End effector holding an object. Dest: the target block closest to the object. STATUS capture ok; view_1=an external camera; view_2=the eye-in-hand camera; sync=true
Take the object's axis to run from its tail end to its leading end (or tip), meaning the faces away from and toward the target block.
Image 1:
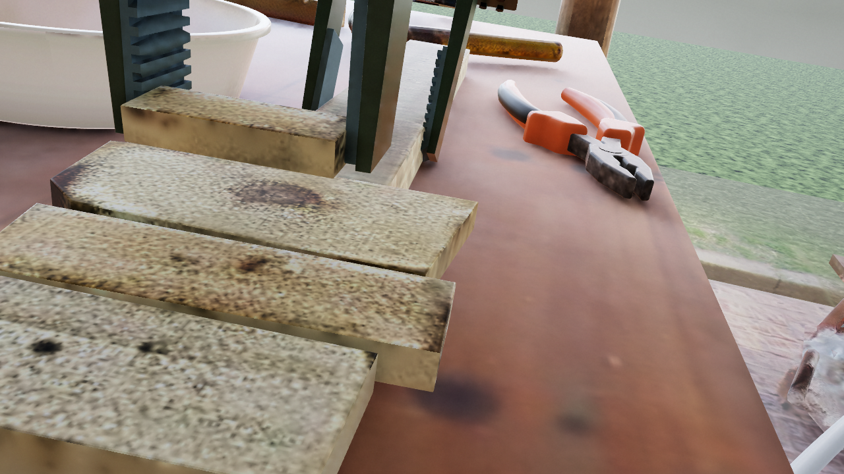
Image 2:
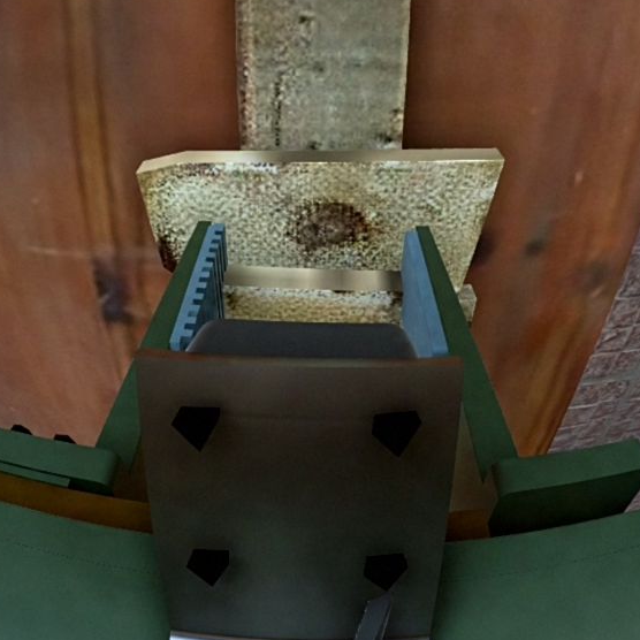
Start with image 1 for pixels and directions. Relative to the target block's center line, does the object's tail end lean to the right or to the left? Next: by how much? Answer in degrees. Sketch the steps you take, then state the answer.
Leading end at (243, 147)
10 mm back along its center line: (242, 106)
If it were straight, that would be at (245, 105)
The difference has a component of 2.3 px to the left
At about 4.6 px/mm, that's 2.3 / 4.6 = 0.5 mm
Its tail end leans asin(0.5 / 10) = 3° that way, so its leading end points to the right
Answer: 3 deg left
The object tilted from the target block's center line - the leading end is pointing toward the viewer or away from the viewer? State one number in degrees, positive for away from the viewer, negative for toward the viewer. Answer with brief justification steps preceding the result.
If it were straight, the object would be seen about 72° from end-on
It's seen about 67° from end-on
Its tail end leans 72 - 67 = 5° toward the viewer, so its leading end points away from the viewer
Answer: 5
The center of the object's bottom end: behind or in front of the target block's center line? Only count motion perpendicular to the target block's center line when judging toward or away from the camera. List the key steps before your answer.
Image 1: leading end at (243, 147), target block at (264, 197)
Image 2: leading end at (311, 289), target block at (321, 238)
Let g be the gap along the axis, d the offset away from image 1's camera, and s the offset to the right in image 1
s ≈ -5.4 mm
In image 1 it looks 11.3 mm out along the axis: 0.93 g + 0.38 d + 0.01 s = 11.3
In image 2 it looks 14.6 mm out along the axis: 0.53 g - 0.8 d - 0.26 s = 14.6
Solving: g = 14.9 mm, d = -6.6 mm
Answer: In front
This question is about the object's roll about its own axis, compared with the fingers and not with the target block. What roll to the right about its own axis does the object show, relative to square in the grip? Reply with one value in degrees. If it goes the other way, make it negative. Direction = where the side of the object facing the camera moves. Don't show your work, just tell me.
-1
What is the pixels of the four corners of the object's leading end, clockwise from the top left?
(124, 142), (162, 119), (356, 153), (335, 180)
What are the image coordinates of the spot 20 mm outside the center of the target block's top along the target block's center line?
(268, 120)
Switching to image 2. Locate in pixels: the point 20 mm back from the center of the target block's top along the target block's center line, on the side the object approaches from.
(322, 277)
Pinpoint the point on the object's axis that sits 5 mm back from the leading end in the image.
(311, 302)
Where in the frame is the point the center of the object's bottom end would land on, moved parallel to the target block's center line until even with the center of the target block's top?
(311, 260)
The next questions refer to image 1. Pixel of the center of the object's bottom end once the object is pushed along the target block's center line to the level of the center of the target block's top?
(241, 206)
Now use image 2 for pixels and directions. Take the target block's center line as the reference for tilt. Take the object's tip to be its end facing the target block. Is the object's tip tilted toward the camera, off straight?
Yes.
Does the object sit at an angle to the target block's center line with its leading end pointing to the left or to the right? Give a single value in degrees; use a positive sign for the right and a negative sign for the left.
1
